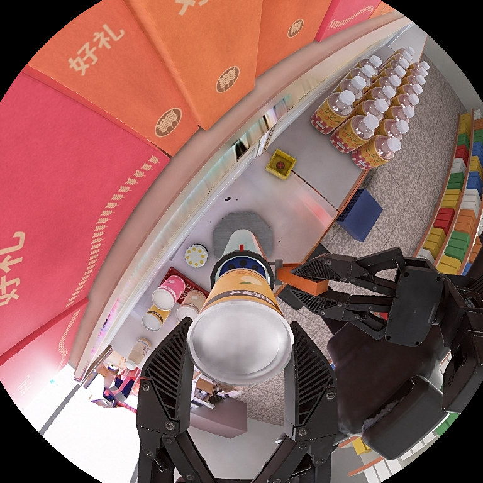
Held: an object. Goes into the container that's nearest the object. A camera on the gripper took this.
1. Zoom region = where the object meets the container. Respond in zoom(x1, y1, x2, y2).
zoom(190, 230, 370, 410)
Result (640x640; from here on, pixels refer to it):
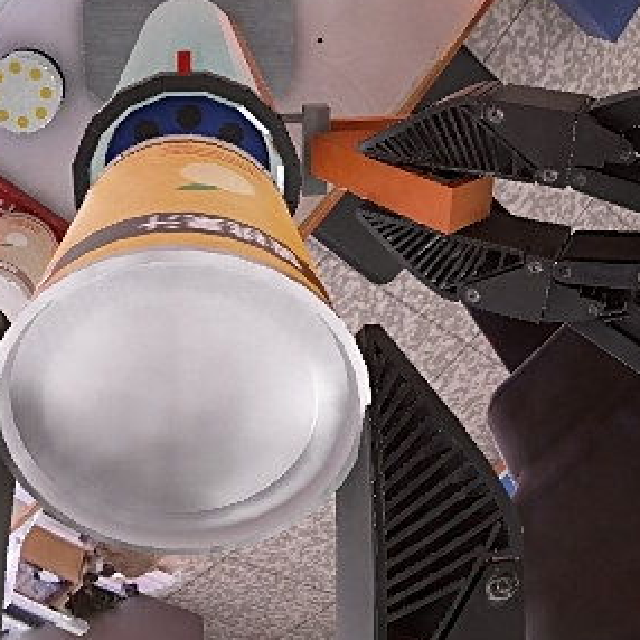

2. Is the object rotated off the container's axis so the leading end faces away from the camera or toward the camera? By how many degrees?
away, 7°
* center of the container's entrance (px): (186, 186)
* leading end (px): (184, 238)
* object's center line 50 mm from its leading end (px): (182, 313)
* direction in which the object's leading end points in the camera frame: [0.01, -0.05, 1.00]
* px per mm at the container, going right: 3.0
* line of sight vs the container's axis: 22°
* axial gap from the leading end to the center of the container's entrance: 39.7 mm
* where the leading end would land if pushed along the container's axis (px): (185, 187)
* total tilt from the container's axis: 7°
